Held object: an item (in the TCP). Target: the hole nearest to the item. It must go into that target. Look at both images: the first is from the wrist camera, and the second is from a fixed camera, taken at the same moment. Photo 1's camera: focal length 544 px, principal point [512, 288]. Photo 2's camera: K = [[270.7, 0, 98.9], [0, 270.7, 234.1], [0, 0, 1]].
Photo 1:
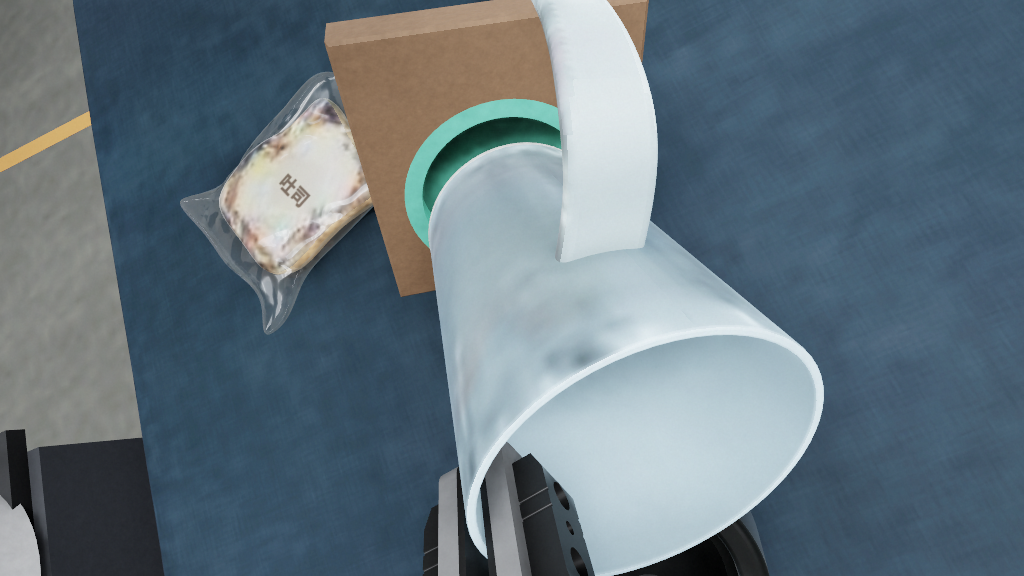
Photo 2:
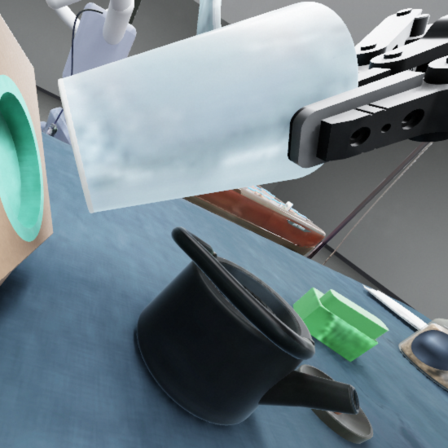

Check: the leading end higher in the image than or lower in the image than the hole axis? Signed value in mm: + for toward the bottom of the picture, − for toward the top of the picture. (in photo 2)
-4
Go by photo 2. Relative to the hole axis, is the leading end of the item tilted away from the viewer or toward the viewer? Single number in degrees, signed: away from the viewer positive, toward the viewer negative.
-4
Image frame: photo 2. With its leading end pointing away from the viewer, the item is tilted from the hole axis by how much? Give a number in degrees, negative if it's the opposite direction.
-4
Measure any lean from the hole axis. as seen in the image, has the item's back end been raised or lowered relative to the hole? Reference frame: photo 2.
it's been raised.
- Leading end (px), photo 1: [517, 228]
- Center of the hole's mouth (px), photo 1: [505, 194]
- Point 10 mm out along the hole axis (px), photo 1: [510, 209]
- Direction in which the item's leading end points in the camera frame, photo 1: [-0.25, -0.56, 0.79]
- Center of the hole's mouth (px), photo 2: [23, 164]
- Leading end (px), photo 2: [74, 151]
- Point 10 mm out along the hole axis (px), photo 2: [43, 162]
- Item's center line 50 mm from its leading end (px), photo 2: [173, 127]
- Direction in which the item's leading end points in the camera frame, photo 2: [-0.97, 0.23, 0.00]
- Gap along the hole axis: 26 mm
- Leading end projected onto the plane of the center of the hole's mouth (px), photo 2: [21, 156]
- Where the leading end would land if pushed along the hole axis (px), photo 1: [502, 186]
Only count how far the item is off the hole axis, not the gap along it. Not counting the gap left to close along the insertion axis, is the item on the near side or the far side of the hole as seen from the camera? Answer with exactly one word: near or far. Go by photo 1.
near
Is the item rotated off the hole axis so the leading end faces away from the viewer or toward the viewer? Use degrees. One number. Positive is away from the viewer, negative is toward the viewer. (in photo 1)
7
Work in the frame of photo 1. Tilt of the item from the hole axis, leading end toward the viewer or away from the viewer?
Away
